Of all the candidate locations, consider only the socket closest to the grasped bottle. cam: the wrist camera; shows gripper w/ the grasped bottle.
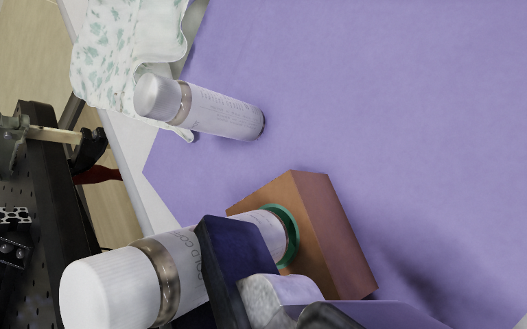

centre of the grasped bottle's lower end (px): [266, 236]
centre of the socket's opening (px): [272, 235]
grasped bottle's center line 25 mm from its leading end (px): [229, 250]
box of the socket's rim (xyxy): [250, 207, 296, 265]
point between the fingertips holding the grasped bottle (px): [204, 253]
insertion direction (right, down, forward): [0.63, 0.09, 0.77]
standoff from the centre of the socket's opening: 8.4 mm
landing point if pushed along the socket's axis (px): [277, 234]
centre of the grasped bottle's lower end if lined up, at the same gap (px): [260, 237]
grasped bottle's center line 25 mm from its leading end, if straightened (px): [223, 242]
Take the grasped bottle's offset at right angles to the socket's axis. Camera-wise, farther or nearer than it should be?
Nearer
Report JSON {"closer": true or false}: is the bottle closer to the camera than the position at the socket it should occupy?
{"closer": true}
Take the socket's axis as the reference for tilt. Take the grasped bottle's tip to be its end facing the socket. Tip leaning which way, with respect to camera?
Away from the camera.
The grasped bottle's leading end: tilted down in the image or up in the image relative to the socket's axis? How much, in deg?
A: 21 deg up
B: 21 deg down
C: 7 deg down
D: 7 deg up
D
